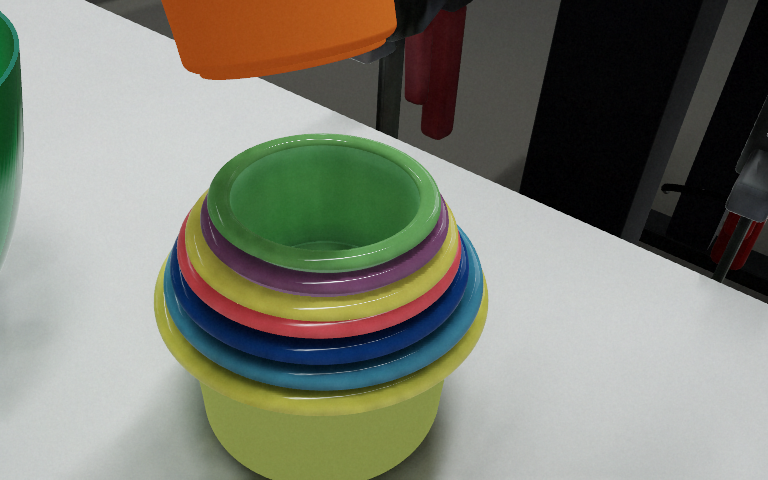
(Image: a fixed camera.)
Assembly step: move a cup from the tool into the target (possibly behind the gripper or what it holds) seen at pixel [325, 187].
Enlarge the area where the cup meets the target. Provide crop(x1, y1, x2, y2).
crop(170, 0, 590, 420)
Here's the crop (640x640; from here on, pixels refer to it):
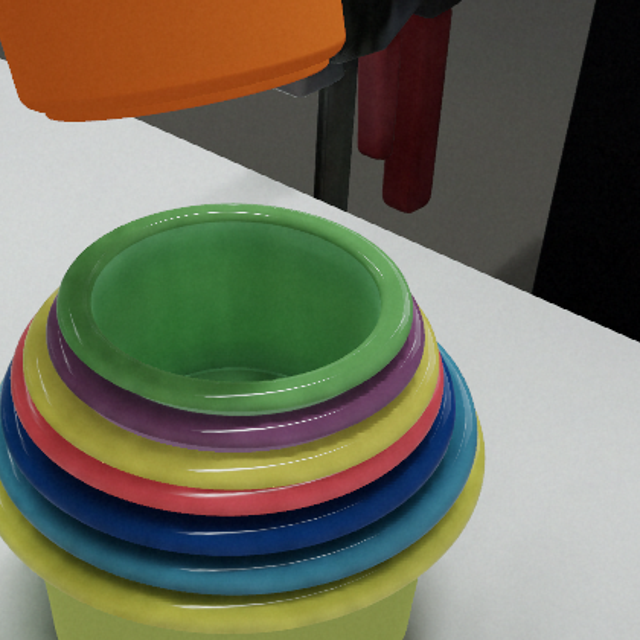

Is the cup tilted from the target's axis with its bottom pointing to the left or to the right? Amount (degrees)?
11° right

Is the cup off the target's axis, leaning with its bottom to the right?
Yes

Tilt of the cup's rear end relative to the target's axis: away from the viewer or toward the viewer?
Away

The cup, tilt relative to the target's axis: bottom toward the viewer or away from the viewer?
Toward

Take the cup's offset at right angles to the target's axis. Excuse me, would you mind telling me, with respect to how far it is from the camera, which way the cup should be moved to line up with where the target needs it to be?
Farther from the camera

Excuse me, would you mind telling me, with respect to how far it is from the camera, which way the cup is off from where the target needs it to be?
Too near the camera

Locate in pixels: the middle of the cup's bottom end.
(188, 86)

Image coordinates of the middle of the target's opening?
(237, 286)

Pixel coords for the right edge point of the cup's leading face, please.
(340, 58)

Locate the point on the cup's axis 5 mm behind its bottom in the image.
(179, 47)

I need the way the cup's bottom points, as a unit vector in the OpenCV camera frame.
[0.16, 0.90, 0.40]

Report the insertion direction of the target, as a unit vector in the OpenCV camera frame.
[-0.06, 0.79, 0.62]

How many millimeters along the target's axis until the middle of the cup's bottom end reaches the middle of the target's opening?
35.1 mm
